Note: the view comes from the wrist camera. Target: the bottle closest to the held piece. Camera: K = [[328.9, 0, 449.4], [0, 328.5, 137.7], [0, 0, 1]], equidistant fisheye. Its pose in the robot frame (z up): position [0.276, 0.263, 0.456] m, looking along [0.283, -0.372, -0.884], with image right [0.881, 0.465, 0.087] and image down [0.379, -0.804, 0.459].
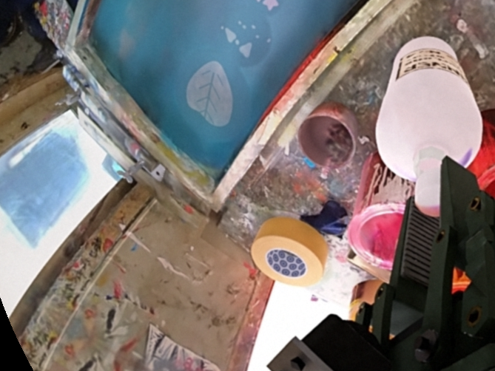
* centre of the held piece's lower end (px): (437, 185)
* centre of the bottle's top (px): (431, 171)
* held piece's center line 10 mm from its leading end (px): (437, 195)
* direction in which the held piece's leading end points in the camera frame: [-0.06, -0.44, 0.90]
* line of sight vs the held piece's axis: 34°
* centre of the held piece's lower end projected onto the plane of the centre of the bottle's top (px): (436, 180)
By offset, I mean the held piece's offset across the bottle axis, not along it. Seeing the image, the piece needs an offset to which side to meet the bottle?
The left
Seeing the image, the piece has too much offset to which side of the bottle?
The right
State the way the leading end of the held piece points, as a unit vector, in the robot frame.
[0.04, -0.01, -1.00]
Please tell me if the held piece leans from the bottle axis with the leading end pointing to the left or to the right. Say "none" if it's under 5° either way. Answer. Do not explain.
none
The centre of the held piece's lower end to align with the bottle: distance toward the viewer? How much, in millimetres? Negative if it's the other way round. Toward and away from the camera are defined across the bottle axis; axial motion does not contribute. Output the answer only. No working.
8
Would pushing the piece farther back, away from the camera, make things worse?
Yes
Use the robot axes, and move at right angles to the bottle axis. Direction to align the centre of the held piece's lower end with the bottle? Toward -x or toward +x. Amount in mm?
6 mm -x
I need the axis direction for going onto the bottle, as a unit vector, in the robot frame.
[0.00, 0.00, -1.00]
